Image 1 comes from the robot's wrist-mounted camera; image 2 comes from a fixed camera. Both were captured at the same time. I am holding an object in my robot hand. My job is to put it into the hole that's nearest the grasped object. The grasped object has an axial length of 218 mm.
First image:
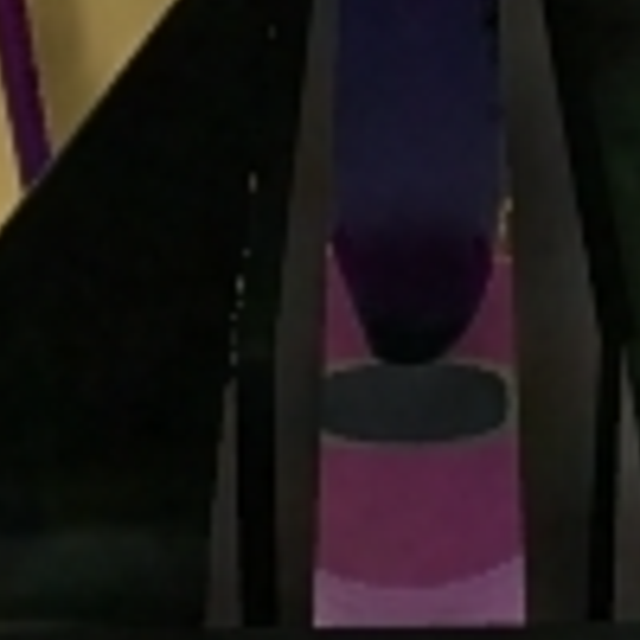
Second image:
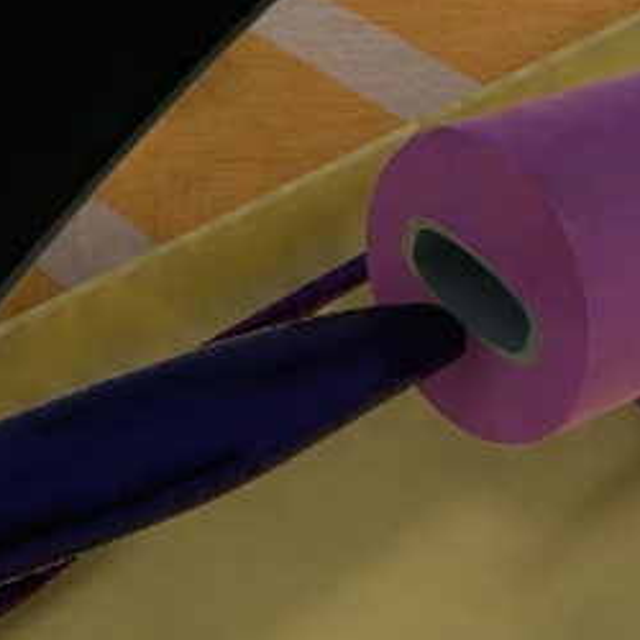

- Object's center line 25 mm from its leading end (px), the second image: [275, 393]
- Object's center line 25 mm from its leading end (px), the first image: [407, 230]
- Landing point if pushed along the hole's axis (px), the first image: [409, 356]
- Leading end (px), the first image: [409, 355]
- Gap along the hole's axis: 0.3 mm
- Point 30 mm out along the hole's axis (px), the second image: [251, 369]
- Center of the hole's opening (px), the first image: [409, 402]
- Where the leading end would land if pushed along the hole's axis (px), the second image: [460, 323]
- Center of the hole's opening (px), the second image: [469, 289]

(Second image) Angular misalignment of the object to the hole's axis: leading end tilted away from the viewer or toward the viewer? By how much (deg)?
3.0° toward
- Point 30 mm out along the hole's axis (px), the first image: [397, 266]
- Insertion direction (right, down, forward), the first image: [0.02, 0.58, 0.81]
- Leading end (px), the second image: [458, 323]

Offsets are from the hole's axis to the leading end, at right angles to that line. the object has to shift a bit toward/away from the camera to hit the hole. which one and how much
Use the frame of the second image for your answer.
toward, 3.6 mm

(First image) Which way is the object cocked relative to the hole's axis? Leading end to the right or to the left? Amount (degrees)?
2.0° left

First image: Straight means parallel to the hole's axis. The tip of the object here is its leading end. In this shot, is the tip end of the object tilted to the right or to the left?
It's tilted to the left.

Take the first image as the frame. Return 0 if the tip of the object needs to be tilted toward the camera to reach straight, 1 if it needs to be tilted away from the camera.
1

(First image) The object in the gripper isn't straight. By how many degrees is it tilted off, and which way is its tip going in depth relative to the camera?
2.3°, tip toward the camera
